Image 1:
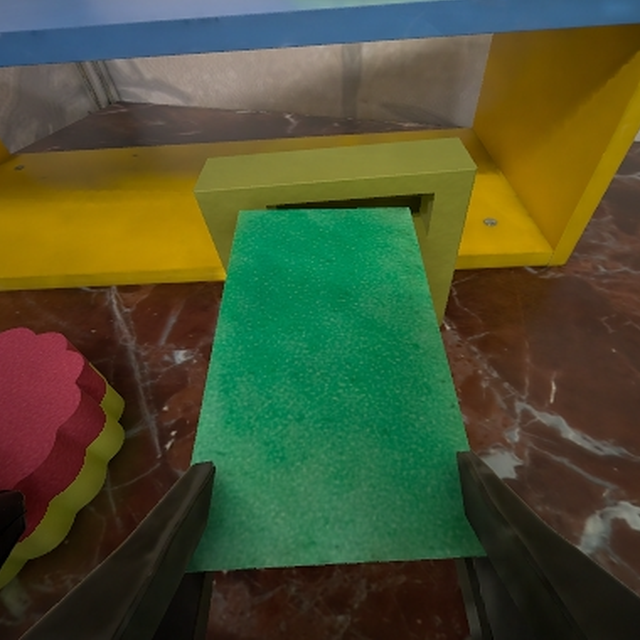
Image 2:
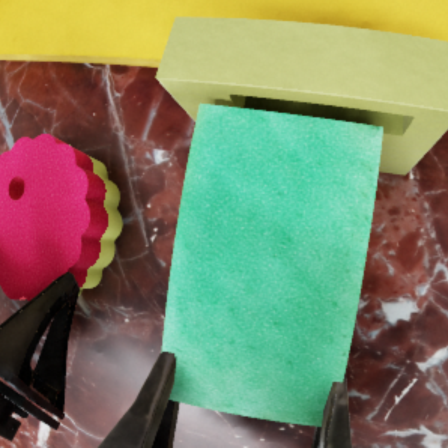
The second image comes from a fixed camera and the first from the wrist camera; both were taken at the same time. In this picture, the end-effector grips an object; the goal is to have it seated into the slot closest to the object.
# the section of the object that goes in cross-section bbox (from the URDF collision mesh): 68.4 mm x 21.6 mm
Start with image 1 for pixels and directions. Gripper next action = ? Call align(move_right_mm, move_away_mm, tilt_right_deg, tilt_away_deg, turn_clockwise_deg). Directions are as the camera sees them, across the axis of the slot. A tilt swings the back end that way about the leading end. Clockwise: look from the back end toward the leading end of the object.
align(11.1, 0.1, 0, -6, -4)
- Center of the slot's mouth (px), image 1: [350, 221]
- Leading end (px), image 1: [325, 228]
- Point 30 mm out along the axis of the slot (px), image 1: [355, 268]
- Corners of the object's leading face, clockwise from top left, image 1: [239, 209], [409, 206], [401, 245], [249, 248]
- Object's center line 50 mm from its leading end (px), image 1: [328, 326]
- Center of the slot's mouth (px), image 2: [320, 115]
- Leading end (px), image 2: [291, 120]
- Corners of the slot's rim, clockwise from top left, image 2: [228, 94], [415, 116], [403, 136], [241, 115]
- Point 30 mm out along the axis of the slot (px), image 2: [309, 190]
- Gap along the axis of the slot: 3.8 mm
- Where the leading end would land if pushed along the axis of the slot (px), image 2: [292, 111]
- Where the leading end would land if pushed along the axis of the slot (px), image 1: [325, 223]
